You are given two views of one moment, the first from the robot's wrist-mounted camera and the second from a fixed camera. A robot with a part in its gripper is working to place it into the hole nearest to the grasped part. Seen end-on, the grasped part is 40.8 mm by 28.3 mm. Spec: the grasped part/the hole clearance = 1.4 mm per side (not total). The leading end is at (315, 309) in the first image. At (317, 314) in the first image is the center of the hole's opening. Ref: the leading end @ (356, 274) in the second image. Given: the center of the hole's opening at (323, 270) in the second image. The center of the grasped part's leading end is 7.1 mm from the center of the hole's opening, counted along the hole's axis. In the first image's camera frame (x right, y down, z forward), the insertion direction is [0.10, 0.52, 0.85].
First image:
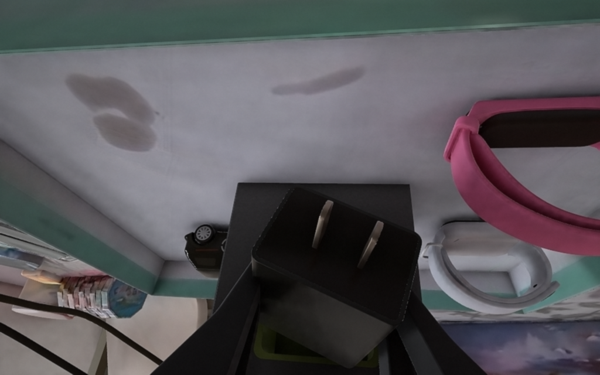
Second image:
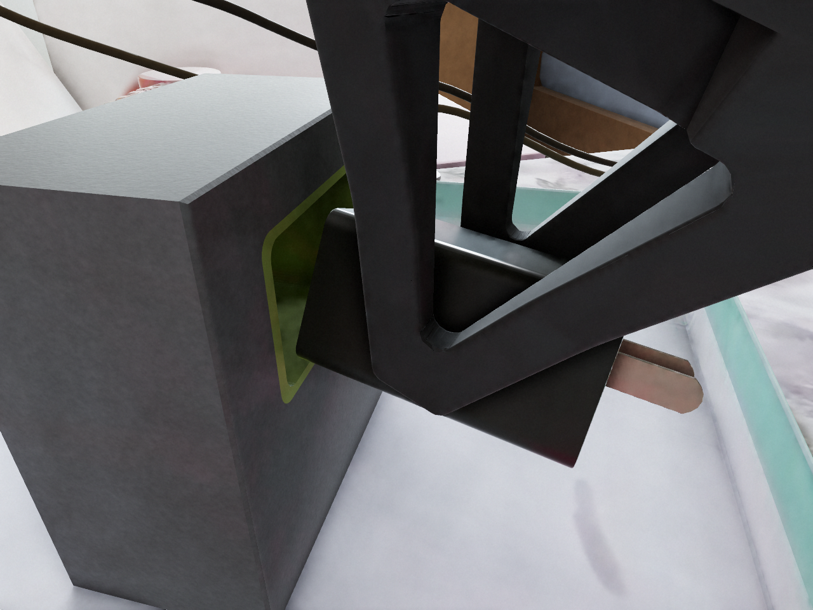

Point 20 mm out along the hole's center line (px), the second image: (416, 281)
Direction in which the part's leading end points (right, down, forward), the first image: [-0.09, 0.62, 0.78]
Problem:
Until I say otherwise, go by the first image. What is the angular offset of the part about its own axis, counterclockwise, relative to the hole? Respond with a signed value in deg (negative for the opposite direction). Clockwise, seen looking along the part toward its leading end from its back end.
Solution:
-20
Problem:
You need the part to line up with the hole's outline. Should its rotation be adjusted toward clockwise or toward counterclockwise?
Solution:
It should be adjusted toward counterclockwise.
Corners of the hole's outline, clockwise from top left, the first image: (270, 273), (371, 278), (374, 361), (260, 352)
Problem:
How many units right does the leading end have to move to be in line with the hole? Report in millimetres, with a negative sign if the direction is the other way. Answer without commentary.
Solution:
0.4
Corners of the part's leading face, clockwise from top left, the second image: (326, 206), (407, 209), (377, 321), (290, 359)
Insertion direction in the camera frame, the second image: [-0.97, -0.12, 0.21]
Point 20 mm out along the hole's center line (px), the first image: (314, 303)
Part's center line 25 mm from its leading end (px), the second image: (469, 314)
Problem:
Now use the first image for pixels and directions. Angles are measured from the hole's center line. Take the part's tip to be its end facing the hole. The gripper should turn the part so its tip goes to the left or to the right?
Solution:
So the tip goes to the right.
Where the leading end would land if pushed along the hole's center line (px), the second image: (324, 271)
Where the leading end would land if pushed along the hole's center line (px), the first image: (316, 313)
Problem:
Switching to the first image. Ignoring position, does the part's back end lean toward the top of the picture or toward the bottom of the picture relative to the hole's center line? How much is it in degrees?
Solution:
Up, 7°
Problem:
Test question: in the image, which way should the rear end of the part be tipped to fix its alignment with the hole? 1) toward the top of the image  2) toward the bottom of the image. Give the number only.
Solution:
2
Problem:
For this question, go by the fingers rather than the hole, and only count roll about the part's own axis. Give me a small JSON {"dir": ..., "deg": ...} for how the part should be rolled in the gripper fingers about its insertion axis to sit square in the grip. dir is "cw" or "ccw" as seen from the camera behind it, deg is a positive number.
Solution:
{"dir": "ccw", "deg": 19}
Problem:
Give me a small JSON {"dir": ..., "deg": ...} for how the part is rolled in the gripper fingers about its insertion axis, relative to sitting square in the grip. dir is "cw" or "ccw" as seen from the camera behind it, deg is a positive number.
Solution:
{"dir": "cw", "deg": 19}
